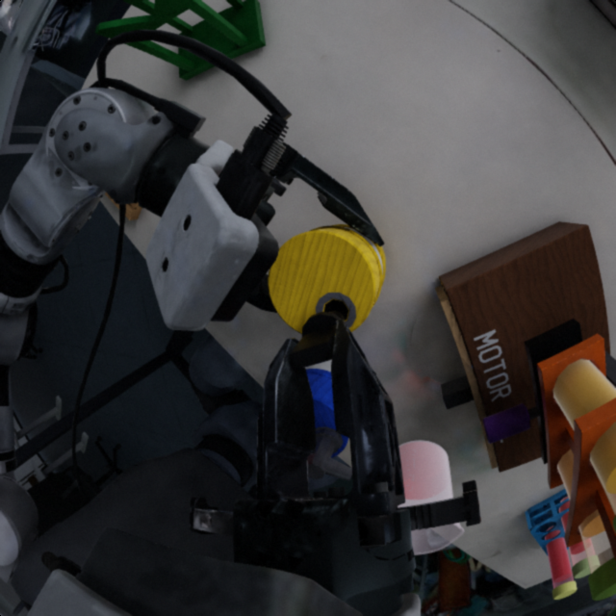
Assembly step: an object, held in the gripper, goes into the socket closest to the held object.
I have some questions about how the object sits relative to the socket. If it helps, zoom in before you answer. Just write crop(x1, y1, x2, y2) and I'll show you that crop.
crop(300, 260, 400, 360)
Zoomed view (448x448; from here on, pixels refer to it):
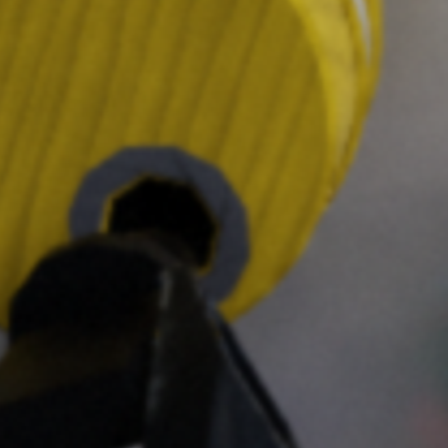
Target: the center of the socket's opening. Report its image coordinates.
[158, 234]
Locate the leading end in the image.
[157, 267]
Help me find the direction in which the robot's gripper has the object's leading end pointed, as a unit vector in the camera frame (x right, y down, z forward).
[0.31, -0.32, 0.90]
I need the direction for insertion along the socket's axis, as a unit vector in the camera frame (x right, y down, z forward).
[0.31, -0.30, 0.90]
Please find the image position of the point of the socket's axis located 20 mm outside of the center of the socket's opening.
[115, 293]
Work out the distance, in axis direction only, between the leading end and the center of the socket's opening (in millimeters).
1.3 mm
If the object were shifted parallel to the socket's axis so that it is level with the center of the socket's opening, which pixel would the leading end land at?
[159, 263]
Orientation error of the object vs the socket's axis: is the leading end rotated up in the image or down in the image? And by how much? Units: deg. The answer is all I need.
up, 1 degree
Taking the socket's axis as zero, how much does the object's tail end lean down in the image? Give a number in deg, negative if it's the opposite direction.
+1
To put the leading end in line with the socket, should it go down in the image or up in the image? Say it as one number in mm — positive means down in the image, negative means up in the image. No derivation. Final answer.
-3.6
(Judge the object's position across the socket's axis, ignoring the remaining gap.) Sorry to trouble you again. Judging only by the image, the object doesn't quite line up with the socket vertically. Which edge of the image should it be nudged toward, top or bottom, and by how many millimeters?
Top, 3.6 mm
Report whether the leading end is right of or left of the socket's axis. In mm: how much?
right, 0.3 mm
